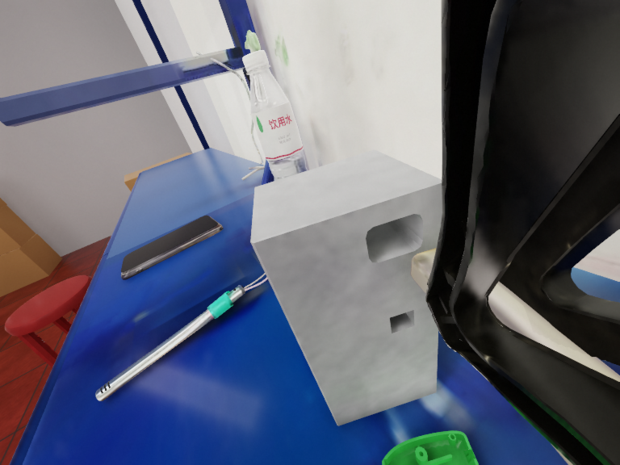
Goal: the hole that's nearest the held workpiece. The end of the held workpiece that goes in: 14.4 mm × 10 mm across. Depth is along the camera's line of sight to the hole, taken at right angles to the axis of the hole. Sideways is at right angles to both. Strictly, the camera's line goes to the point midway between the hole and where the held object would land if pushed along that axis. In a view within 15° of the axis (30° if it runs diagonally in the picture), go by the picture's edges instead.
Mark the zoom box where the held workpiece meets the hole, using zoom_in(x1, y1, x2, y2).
zoom_in(340, 150, 520, 330)
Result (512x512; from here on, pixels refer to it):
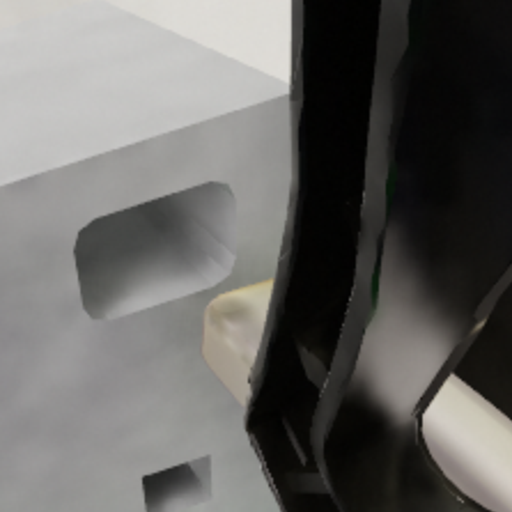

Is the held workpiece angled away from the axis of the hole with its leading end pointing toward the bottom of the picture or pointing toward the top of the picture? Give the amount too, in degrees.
1° up

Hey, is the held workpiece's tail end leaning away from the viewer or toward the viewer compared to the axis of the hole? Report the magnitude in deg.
5° away

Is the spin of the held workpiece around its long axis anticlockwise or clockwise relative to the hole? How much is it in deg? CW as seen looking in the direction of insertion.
3° clockwise

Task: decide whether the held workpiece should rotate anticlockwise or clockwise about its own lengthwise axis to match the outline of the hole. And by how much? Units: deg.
3° anticlockwise

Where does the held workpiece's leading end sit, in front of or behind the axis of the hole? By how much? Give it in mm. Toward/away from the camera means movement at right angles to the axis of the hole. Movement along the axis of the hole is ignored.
8.4 mm behind

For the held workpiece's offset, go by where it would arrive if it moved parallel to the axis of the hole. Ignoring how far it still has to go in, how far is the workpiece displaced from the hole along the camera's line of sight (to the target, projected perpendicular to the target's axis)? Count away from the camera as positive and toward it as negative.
+8.4 mm

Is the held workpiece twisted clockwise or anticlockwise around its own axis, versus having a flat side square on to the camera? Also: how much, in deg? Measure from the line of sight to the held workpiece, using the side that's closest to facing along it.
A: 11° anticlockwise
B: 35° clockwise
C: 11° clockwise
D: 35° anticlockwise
B
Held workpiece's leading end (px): (254, 308)
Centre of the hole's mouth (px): (157, 254)
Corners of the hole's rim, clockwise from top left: (69, 226), (235, 173), (236, 278), (86, 328)
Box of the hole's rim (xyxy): [69, 173, 236, 328]
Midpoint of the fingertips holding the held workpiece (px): (385, 445)
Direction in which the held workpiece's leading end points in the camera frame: [-0.23, -0.53, 0.81]
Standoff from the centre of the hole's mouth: 7.1 mm
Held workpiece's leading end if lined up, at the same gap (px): (190, 288)
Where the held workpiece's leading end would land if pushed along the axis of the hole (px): (218, 273)
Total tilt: 5°
